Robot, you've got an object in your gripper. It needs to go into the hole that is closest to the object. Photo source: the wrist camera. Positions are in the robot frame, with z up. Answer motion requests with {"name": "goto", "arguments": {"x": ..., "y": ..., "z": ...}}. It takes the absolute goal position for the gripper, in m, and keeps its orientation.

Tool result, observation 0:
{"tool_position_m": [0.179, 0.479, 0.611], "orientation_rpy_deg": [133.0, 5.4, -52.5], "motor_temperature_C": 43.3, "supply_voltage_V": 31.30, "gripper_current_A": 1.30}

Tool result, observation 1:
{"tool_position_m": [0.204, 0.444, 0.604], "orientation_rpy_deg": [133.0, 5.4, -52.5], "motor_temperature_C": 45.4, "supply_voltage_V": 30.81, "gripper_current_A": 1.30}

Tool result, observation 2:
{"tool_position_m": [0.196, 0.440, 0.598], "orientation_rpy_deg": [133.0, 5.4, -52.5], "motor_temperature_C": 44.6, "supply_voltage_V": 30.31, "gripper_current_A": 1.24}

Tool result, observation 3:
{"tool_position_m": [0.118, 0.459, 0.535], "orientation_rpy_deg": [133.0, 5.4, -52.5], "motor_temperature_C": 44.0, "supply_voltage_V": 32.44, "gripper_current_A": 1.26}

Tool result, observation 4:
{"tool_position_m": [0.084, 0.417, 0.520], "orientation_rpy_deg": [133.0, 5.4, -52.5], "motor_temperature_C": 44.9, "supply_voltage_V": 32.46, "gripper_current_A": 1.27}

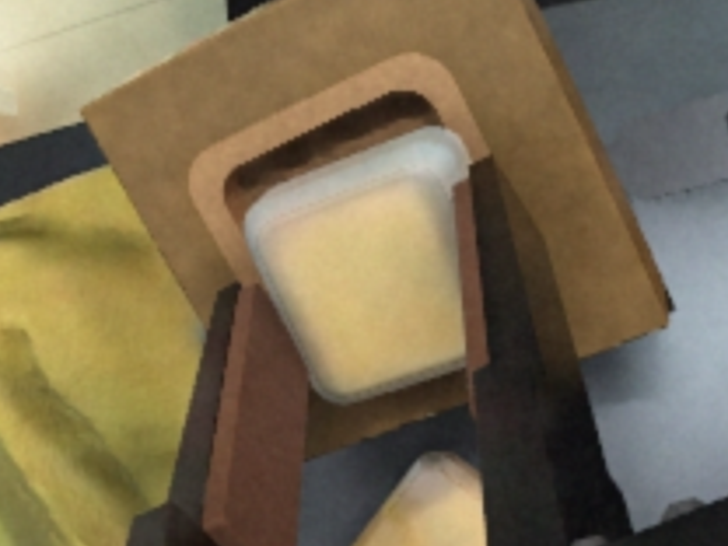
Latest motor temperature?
44.9 C
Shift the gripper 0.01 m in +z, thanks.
{"name": "goto", "arguments": {"x": 0.084, "y": 0.417, "z": 0.530}}
